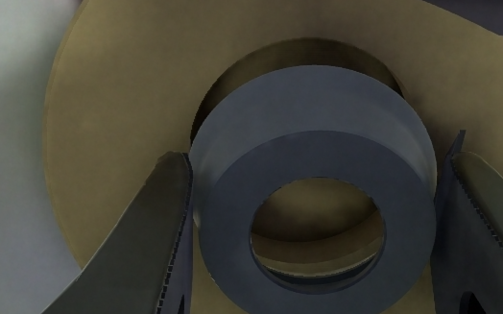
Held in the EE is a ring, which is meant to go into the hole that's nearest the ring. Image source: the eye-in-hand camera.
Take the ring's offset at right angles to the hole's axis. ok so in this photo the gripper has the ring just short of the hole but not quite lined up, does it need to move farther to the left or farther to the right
farther to the right
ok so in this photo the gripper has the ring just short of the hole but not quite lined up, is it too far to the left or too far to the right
too far to the left
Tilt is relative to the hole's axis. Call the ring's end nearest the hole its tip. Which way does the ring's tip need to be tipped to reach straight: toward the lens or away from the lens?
Away from the lens, by 8°.
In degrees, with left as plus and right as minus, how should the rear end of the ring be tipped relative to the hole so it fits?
-6°
